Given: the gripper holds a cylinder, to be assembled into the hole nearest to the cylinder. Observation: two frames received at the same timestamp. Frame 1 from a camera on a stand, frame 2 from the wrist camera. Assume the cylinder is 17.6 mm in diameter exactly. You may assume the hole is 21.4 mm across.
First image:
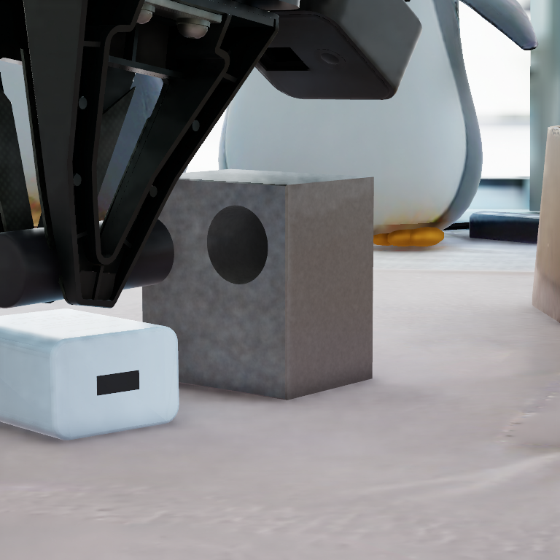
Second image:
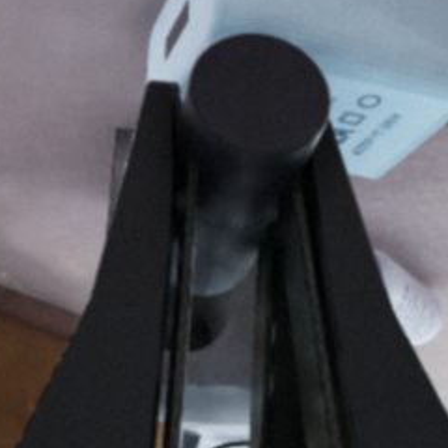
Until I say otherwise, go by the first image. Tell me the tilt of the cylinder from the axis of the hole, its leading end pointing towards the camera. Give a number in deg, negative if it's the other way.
+1
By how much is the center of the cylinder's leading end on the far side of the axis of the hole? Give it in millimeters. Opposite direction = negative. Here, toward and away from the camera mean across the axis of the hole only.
-1
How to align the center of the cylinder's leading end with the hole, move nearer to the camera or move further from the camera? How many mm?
Further, 1 mm
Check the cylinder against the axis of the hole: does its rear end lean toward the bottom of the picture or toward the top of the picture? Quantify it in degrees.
0 degrees
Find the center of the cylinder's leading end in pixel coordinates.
(150, 250)
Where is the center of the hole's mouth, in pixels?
(237, 244)
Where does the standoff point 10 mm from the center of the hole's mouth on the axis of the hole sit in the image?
(212, 248)
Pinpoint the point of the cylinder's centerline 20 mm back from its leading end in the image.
(94, 257)
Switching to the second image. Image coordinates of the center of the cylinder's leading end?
(201, 247)
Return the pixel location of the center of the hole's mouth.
(181, 301)
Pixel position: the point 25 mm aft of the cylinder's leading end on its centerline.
(225, 184)
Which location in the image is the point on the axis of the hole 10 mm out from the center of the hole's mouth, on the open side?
(187, 285)
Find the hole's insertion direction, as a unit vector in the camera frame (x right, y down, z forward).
[-0.18, 0.48, 0.86]
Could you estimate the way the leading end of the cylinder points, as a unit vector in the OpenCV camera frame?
[-0.19, 0.49, 0.85]
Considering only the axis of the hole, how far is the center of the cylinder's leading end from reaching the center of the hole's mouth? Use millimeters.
35 mm
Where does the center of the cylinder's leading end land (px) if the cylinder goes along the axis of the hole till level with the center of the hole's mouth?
(179, 309)
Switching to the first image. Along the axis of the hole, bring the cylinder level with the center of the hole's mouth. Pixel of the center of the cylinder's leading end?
(237, 238)
